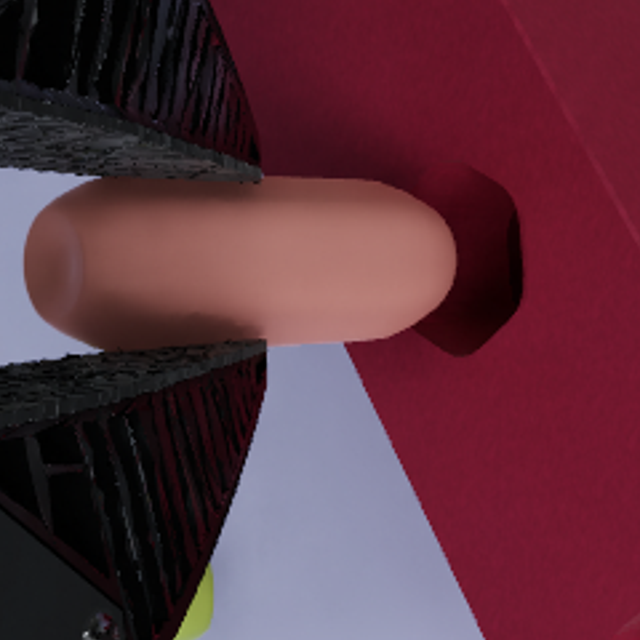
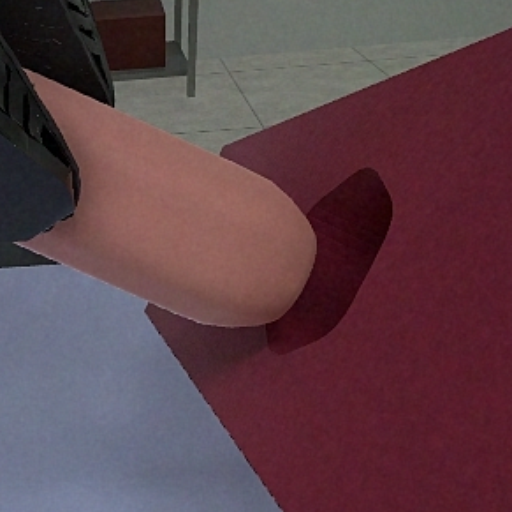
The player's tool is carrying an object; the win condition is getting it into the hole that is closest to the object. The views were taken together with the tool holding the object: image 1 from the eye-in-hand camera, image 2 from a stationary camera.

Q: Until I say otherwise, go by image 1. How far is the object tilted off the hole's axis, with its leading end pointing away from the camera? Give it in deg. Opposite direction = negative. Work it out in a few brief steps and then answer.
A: If it were straight, the object would be seen about 47° from end-on
It's seen about 48° from end-on
Its back end leans 48 - 47 = 1° further from the camera, so its leading end points nearer to the camera
Final answer: -1
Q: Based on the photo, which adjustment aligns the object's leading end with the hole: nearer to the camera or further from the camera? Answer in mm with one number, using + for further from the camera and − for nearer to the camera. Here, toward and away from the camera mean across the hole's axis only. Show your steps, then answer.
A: Image 1: leading end at [424, 258], hole at [454, 257]
Image 2: leading end at [288, 276], hole at [319, 262]
Let g be the gap along the axis, d the offset away from image 1's camera, and s the offset downward in image 1
s ≈ 0.1 mm
In image 1 it looks 4.0 mm out along the axis: 0.72 g + 0.69 d = 4.0
In image 2 it looks 3.4 mm across the axis (down is positive): 0.86 d + 0.5 s = 3.4
Solving: g = 1.8 mm, d = 3.9 mm
Final answer: -3.9
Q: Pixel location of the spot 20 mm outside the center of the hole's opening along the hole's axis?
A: [335, 258]
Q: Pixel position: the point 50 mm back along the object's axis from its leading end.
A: [73, 264]
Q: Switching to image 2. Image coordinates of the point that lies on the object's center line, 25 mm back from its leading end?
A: [116, 199]
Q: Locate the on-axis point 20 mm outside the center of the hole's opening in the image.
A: [178, 195]
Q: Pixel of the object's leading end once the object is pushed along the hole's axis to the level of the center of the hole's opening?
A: [301, 282]
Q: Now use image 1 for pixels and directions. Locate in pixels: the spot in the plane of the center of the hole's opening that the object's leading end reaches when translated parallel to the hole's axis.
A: [434, 258]
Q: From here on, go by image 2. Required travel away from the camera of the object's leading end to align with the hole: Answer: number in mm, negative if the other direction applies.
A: -1.9
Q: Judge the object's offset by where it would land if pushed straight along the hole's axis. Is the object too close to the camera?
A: No.
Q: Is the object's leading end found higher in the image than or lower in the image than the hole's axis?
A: Lower
